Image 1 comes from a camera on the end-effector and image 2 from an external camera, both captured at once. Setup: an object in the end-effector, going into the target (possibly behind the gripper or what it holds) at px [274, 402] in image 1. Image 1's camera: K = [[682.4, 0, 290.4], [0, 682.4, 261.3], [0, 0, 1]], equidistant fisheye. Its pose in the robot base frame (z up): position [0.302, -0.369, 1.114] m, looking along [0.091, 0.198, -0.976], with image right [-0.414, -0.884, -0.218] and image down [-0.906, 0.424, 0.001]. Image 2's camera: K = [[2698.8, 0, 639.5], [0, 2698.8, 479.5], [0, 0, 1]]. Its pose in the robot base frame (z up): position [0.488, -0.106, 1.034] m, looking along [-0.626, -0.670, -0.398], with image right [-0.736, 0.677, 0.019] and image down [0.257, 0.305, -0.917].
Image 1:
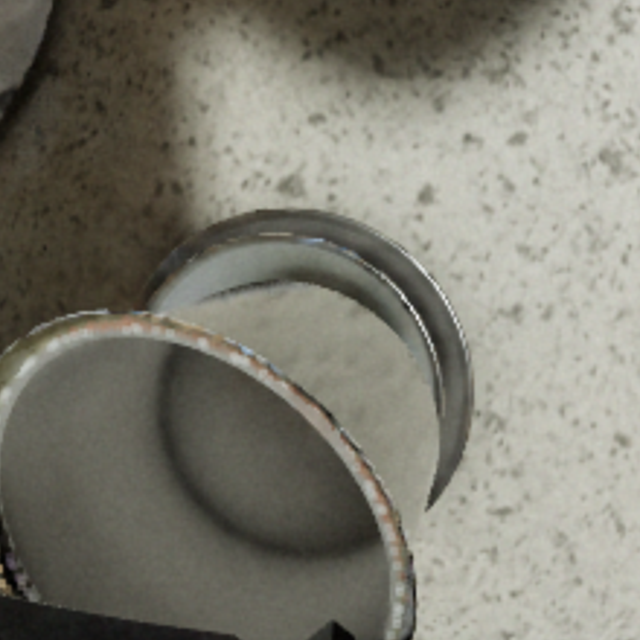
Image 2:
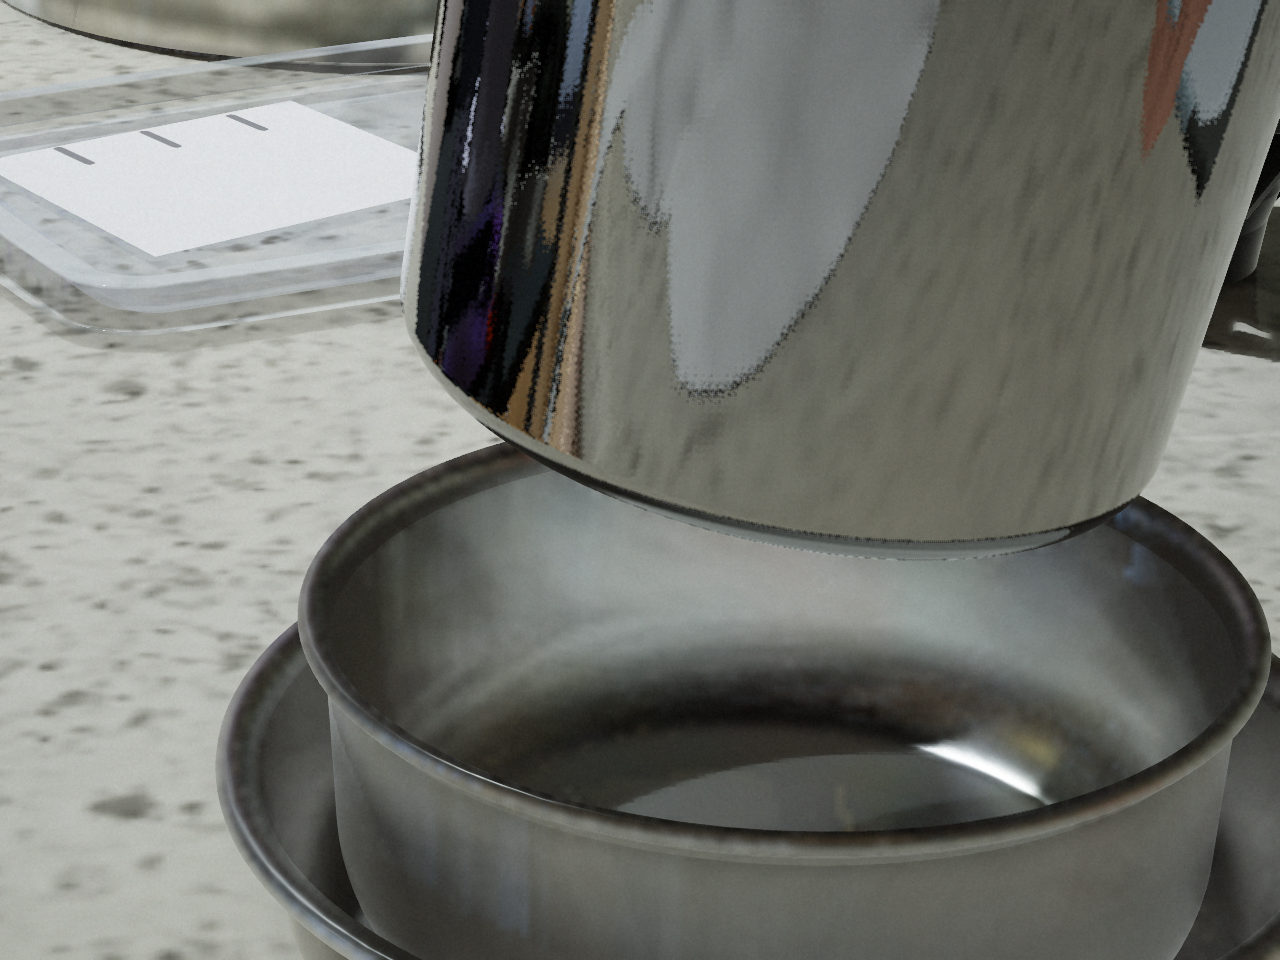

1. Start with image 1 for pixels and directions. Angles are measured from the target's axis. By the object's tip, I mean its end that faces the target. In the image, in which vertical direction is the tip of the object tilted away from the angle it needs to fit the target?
Up
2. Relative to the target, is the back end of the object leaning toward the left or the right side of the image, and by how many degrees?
Toward the left side, 7 degrees
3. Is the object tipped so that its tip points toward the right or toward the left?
Its tip points toward the right.
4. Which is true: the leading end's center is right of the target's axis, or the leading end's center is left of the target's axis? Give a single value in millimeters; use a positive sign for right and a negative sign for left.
10.6
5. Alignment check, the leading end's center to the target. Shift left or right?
Left
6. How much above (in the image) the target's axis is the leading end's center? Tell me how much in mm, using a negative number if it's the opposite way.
-2.5
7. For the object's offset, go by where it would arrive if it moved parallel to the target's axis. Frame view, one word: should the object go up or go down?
up
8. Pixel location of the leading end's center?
[290, 427]
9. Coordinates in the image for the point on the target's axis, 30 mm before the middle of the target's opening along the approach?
[249, 422]
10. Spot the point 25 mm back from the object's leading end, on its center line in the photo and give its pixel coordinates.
[258, 460]
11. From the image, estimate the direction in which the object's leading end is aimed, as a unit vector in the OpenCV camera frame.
[0.33, -0.14, 0.93]
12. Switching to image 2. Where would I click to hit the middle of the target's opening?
[781, 590]
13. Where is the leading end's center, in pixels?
[778, 372]
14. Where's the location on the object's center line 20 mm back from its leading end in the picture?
[815, 215]
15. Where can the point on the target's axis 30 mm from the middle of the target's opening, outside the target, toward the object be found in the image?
[792, 348]
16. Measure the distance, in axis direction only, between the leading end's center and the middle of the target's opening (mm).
22.9
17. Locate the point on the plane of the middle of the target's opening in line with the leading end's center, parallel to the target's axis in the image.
[770, 551]
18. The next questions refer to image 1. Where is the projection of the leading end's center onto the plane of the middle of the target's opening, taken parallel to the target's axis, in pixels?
[305, 410]
